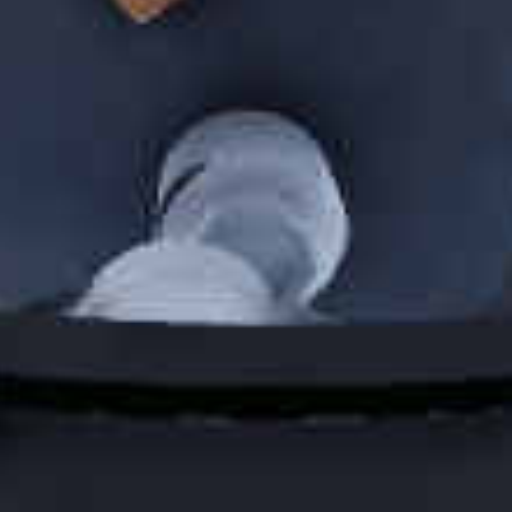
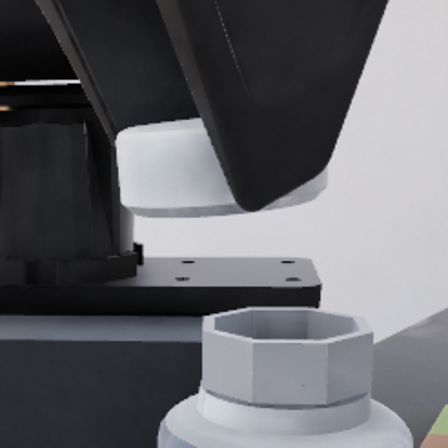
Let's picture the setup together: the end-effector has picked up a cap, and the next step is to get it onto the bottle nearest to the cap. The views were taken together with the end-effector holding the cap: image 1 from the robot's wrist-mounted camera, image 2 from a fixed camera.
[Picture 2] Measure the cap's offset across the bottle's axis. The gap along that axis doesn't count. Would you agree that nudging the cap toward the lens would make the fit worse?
No
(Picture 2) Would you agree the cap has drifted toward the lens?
No
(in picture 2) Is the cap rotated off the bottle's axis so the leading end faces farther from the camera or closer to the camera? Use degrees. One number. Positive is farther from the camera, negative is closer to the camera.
1
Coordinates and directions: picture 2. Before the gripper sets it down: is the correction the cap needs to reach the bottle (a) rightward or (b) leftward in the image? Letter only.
a
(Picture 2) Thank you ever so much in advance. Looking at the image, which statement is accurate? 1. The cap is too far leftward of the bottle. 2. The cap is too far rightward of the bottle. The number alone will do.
1
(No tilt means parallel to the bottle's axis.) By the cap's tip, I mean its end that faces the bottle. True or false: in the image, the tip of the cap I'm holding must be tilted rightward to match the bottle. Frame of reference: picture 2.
False
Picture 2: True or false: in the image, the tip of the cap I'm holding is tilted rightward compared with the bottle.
True
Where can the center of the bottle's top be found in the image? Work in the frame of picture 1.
(256, 267)
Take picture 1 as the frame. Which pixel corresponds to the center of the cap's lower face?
(179, 316)
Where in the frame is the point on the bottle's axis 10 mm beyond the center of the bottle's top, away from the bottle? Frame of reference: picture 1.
(261, 292)
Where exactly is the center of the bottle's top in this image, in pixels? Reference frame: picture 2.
(284, 323)
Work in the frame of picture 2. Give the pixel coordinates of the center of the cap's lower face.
(223, 204)
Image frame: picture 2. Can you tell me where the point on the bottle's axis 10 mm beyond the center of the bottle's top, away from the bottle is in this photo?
(286, 245)
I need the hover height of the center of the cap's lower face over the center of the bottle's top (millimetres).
14.3
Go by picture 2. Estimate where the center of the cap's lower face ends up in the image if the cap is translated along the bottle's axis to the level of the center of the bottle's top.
(223, 308)
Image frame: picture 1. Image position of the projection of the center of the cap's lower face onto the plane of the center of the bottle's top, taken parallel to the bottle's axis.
(179, 279)
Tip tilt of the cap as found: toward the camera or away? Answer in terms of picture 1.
As found, the tip is tilted 4° toward the camera.
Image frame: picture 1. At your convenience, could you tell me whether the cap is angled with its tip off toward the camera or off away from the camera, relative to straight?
Toward
